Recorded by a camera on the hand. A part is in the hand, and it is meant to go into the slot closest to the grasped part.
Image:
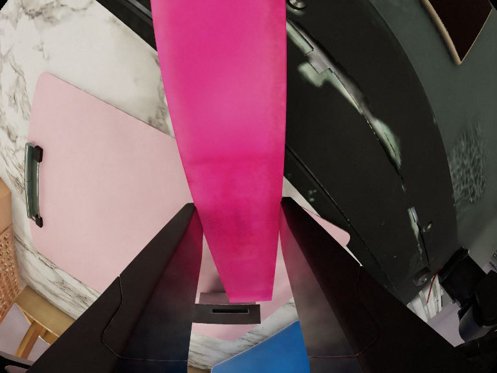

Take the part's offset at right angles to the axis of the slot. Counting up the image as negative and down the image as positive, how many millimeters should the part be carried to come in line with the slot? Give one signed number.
+8.1 mm

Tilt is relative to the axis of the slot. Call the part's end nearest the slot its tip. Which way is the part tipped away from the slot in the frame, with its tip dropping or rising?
dropping

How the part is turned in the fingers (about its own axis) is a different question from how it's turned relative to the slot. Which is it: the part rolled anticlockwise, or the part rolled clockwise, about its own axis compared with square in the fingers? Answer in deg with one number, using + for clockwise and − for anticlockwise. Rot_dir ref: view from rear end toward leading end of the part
0.2
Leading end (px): (250, 300)
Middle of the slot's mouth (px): (228, 311)
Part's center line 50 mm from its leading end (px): (246, 268)
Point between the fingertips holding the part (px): (244, 205)
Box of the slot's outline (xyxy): [208, 308, 248, 313]
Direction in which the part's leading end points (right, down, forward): [0.05, 0.77, 0.64]
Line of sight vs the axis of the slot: 3.4°

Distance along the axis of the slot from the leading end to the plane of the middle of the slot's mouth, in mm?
Hard to tell when looking along the axis: roughly 1 to 18 mm. A side view would settle it.
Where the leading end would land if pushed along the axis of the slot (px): (250, 301)
